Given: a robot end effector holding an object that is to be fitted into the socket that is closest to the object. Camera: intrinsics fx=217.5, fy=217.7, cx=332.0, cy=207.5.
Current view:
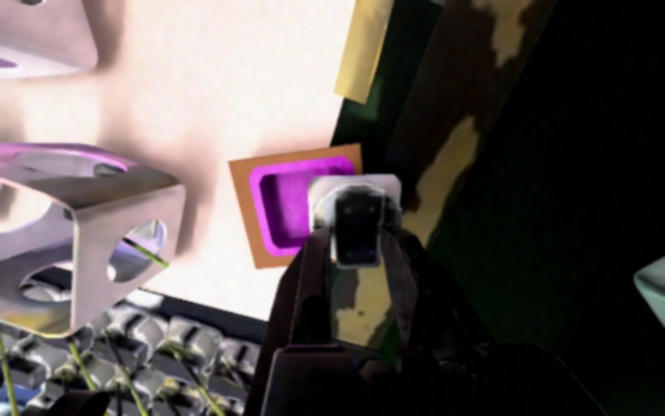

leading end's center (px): [353, 215]
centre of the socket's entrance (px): [306, 209]
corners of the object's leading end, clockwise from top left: [307, 175], [400, 173], [395, 251], [311, 253]
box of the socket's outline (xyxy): [256, 164, 353, 249]
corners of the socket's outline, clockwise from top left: [256, 175], [344, 164], [353, 241], [273, 249]
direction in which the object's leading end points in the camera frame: [-0.01, -0.30, 0.96]
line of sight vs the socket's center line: 19°
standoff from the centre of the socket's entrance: 6.3 mm
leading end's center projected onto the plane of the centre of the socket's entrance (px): [353, 212]
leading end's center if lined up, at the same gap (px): [304, 213]

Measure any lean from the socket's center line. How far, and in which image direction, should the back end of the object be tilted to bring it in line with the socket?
3° to the left

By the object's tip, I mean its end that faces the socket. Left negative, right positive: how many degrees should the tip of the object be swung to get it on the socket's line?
3°

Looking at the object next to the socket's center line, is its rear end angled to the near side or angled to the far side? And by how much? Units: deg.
0°

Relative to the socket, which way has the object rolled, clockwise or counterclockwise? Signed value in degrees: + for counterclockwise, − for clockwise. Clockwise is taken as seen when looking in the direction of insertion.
-6
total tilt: 3°
